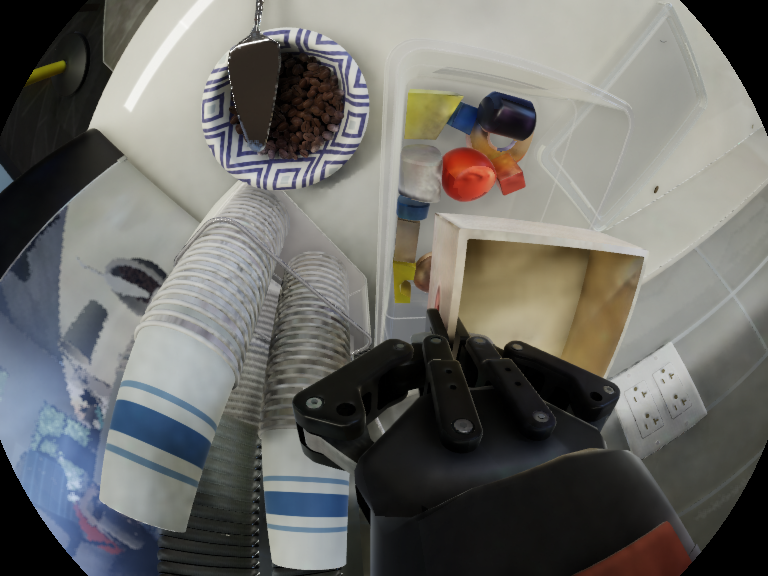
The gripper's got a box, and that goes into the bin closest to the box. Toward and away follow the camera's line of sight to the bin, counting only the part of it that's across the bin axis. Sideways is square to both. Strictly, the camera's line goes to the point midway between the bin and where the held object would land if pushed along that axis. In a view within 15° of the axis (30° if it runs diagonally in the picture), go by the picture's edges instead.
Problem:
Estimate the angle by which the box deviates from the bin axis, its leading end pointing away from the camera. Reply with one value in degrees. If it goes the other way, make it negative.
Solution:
22

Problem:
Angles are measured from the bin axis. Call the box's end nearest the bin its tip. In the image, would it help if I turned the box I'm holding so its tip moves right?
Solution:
Yes

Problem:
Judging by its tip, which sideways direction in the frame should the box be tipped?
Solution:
Right

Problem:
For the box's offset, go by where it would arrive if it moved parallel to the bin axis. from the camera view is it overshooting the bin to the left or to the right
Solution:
to the left

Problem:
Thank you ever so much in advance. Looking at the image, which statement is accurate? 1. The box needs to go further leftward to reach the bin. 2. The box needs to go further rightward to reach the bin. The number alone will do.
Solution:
2
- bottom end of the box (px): (511, 306)
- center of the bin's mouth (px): (493, 263)
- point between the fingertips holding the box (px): (438, 323)
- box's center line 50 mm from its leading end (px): (542, 341)
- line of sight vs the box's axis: 36°
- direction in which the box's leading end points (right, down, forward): [-0.01, -0.37, 0.93]
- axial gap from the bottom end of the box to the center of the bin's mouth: 50.3 mm
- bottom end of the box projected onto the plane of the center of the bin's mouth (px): (490, 263)
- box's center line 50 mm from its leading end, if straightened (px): (535, 363)
